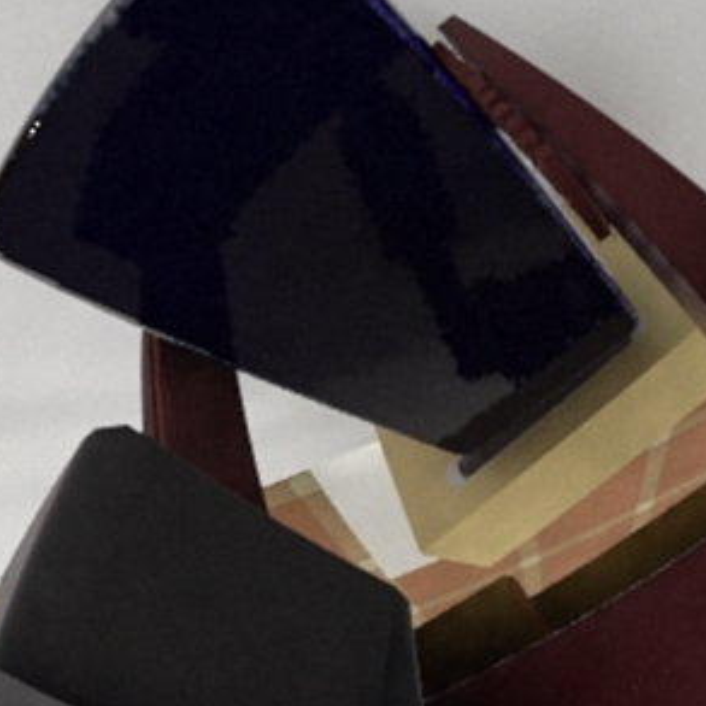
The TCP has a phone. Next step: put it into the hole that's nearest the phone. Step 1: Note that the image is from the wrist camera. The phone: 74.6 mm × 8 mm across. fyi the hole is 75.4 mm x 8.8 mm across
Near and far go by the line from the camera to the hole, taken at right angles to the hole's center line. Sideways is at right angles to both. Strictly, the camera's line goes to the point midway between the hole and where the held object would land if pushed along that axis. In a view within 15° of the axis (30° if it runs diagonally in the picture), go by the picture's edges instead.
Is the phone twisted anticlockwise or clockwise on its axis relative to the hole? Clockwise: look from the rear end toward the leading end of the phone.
clockwise
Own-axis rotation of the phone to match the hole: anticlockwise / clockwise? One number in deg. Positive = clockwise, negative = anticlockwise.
-2
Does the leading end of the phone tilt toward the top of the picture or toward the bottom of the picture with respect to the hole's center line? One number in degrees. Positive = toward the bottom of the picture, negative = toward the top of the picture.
0
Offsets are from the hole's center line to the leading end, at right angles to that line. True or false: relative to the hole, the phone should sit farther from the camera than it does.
True
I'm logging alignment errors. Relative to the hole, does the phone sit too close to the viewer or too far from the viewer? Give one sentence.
It sits too close to the viewer.
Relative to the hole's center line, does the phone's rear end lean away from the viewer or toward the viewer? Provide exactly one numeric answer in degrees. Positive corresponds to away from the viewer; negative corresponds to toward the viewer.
-6
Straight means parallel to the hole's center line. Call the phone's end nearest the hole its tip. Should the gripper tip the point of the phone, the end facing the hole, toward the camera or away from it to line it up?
Toward the camera
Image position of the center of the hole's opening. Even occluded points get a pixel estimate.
[540, 404]
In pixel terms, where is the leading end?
[549, 389]
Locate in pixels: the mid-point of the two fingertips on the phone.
[311, 212]
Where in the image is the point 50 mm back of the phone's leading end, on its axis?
[466, 331]
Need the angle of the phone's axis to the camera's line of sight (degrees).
31°
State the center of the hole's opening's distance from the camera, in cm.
19.0 cm
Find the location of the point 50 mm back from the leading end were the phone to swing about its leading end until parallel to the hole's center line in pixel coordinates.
[453, 322]
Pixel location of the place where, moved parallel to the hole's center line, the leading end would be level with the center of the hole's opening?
[554, 392]
